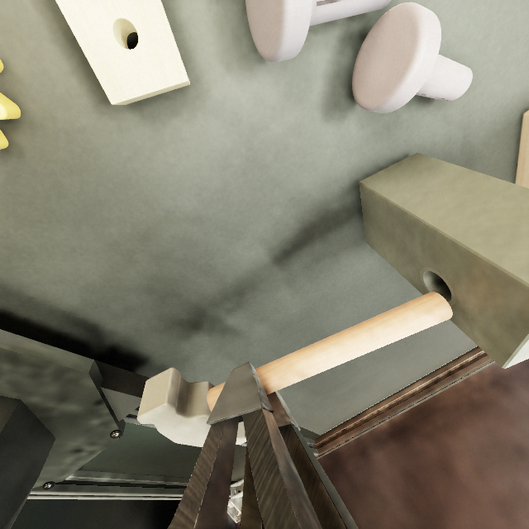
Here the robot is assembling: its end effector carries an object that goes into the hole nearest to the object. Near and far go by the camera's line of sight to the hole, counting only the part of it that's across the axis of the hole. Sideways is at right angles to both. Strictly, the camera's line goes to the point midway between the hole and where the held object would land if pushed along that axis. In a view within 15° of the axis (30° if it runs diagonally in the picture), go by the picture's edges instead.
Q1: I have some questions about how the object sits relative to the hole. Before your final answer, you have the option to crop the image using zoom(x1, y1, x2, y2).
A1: zoom(330, 230, 520, 420)
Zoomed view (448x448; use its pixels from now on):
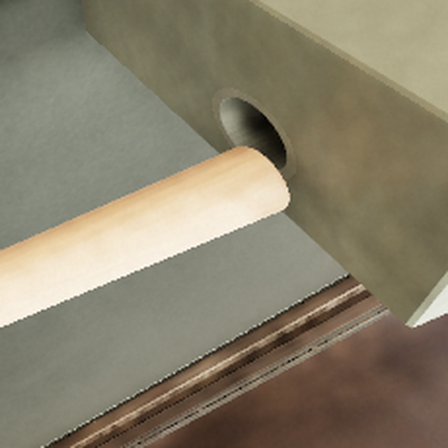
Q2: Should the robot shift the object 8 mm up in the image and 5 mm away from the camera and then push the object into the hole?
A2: No. Swing the object's tail end 5.1 degrees towards the camera, pivoting on its leading end. Then make that move, and guide it straight in.
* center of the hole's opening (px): (251, 133)
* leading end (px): (266, 174)
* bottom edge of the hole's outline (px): (280, 170)
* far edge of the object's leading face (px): (254, 178)
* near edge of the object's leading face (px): (280, 169)
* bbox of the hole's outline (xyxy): [219, 96, 286, 171]
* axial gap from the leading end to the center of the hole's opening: 5 mm
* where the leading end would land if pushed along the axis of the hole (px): (290, 163)
